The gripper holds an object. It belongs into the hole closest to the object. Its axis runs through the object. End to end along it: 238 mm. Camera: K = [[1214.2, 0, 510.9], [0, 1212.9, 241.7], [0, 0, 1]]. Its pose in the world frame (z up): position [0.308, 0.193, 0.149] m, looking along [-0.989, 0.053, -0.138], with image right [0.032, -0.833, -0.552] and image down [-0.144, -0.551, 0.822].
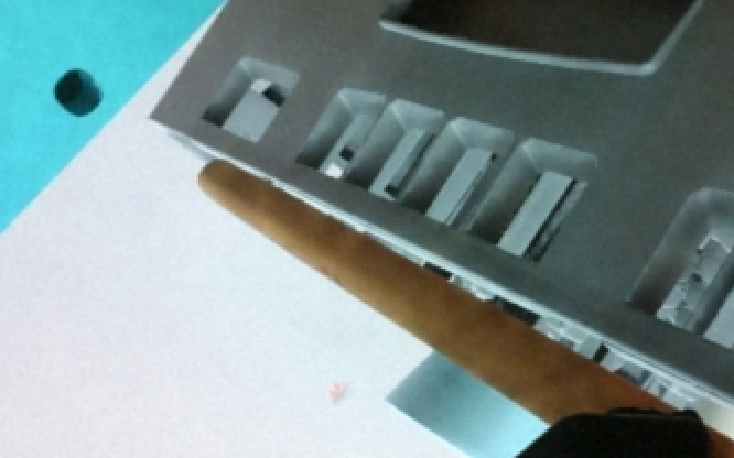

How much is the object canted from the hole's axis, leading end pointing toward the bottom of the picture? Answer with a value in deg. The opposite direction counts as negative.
-1.1
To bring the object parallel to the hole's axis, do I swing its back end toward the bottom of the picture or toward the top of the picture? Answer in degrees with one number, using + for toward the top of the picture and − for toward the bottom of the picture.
1.1
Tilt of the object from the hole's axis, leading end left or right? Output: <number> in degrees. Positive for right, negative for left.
0.7
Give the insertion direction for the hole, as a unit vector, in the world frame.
[-0.80, 0.60, 0.00]
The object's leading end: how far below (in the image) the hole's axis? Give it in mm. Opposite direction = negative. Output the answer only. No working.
4.5
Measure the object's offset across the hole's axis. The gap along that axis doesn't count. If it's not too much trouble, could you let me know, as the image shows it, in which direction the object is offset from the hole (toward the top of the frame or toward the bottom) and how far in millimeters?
Toward the bottom of the frame, 4.5 mm
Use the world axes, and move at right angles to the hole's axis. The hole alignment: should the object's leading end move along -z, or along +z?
-z
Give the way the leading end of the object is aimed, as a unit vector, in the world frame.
[-0.80, 0.60, -0.02]
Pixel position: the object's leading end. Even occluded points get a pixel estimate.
(217,179)
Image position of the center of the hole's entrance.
(78,92)
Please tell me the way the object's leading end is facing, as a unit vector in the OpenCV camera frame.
[-0.51, -0.23, 0.83]
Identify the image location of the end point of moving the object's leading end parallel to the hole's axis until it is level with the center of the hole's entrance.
(90,112)
